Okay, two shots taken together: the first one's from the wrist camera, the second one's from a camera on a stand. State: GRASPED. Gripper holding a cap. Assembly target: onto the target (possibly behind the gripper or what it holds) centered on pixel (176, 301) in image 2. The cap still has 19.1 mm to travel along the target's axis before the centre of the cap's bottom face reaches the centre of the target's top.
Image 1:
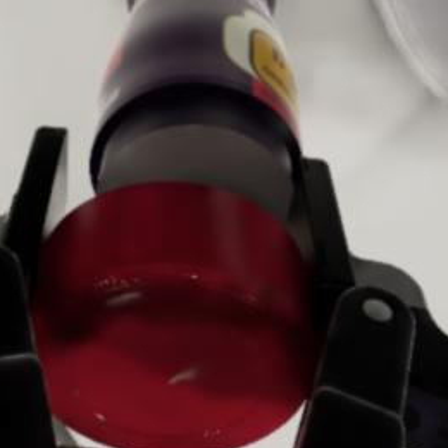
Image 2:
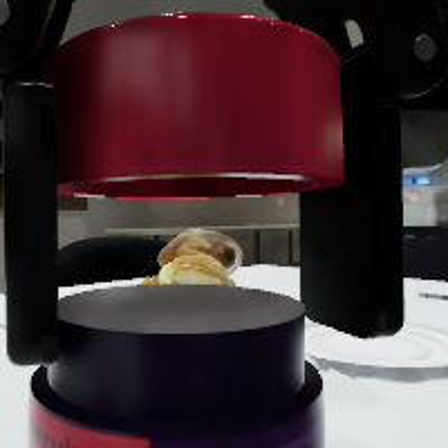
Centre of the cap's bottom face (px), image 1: (171, 282)
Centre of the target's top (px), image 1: (194, 208)
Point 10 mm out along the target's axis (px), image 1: (193, 240)
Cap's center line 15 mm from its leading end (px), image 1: (168, 347)
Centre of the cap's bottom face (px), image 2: (192, 190)
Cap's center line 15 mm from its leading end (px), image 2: (191, 105)
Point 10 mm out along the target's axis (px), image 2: (176, 242)
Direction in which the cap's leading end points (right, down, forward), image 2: [0.02, 1.00, -0.01]
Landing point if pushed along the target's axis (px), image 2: (192, 297)
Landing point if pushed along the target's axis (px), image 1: (175, 216)
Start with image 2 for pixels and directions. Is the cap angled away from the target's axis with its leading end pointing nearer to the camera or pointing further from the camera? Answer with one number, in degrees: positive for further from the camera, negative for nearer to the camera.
-1
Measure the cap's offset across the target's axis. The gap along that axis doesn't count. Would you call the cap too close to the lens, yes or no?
No
